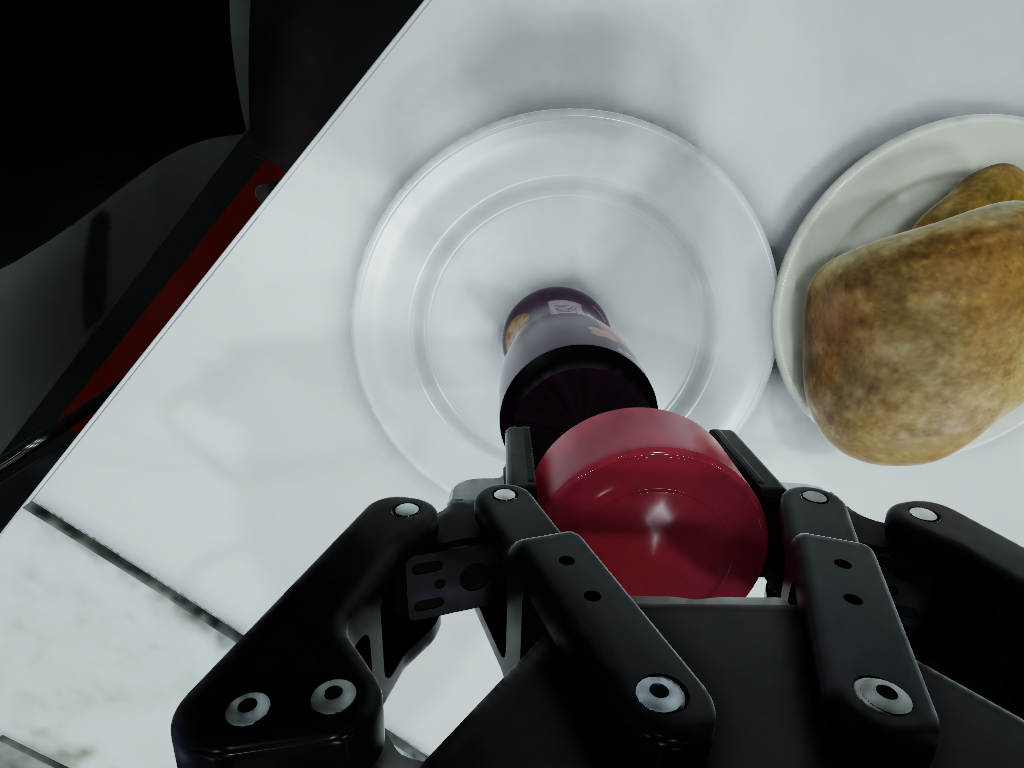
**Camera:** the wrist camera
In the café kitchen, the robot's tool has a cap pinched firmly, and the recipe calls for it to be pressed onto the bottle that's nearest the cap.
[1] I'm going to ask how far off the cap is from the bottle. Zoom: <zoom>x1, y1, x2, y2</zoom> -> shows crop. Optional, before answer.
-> <zoom>450, 270, 810, 630</zoom>
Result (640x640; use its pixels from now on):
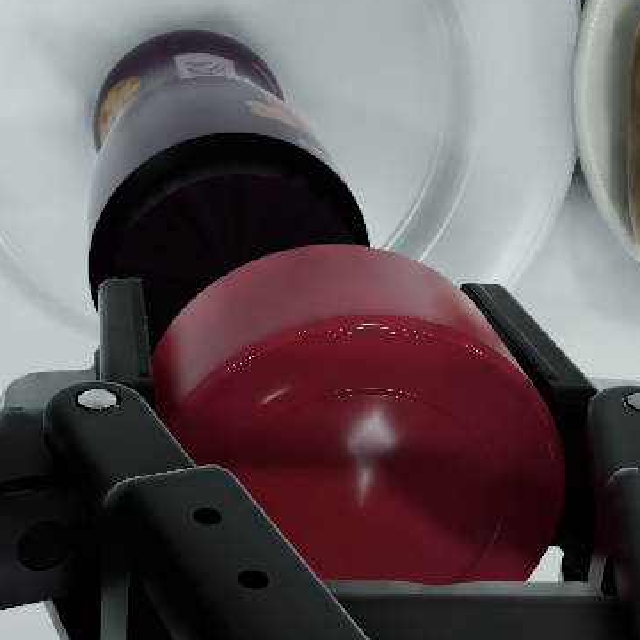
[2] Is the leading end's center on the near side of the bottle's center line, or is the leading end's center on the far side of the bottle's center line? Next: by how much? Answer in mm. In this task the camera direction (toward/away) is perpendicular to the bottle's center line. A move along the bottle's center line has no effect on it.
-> Far side, 4 mm
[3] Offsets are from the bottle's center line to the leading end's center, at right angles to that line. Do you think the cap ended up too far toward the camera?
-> No
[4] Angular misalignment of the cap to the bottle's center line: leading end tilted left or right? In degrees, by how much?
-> Right, 0.6°
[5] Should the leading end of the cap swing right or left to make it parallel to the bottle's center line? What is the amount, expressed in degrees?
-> Left, 0.6°
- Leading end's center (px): (321, 411)
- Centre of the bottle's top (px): (236, 295)
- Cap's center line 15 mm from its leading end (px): (344, 476)
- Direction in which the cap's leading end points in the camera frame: [0.00, -0.36, 0.93]
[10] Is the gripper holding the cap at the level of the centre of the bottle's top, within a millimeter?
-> No
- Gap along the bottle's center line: 34 mm
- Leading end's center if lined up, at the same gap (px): (265, 399)
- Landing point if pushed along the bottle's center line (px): (283, 305)
